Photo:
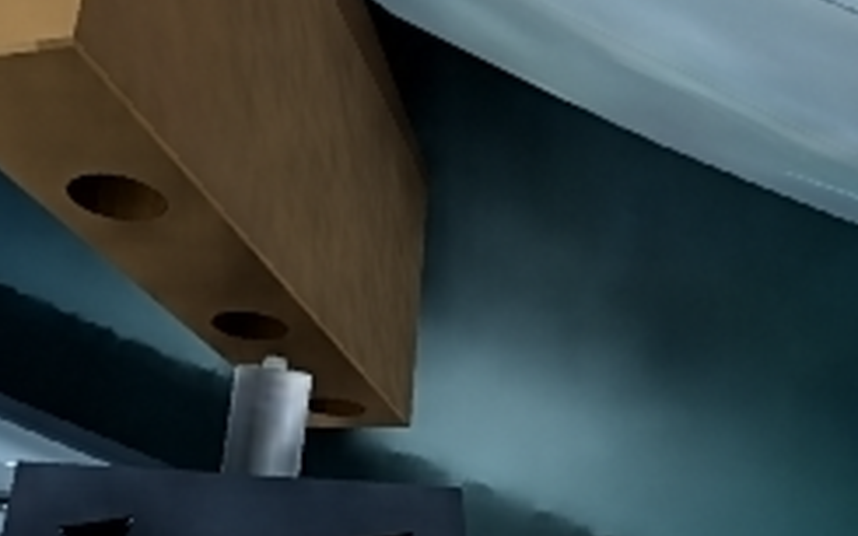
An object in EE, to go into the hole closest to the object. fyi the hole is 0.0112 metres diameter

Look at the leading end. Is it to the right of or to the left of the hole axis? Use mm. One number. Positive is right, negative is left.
4.2

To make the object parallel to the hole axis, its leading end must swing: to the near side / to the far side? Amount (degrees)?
15 degrees to the far side

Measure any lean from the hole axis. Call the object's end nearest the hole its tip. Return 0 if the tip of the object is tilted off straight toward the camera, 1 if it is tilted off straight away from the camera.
0

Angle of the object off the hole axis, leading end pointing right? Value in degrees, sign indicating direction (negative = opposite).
1

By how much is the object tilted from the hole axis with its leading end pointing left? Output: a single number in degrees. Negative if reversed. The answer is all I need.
-1

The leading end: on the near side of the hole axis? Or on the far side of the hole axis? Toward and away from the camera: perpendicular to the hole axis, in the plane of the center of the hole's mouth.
Near side

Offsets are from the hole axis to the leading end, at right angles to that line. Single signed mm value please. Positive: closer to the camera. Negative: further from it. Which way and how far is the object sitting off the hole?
4.4

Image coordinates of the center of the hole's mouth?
x=250, y=326

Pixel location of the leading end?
x=276, y=356

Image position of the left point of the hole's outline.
x=210, y=321

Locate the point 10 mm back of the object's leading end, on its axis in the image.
x=266, y=429

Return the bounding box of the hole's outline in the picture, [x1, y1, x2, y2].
[211, 311, 288, 339]

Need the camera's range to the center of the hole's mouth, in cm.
15.4 cm

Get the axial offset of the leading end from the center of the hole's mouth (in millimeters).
5.5

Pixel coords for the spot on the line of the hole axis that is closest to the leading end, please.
x=245, y=362

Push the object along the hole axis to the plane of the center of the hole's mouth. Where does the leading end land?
x=280, y=319
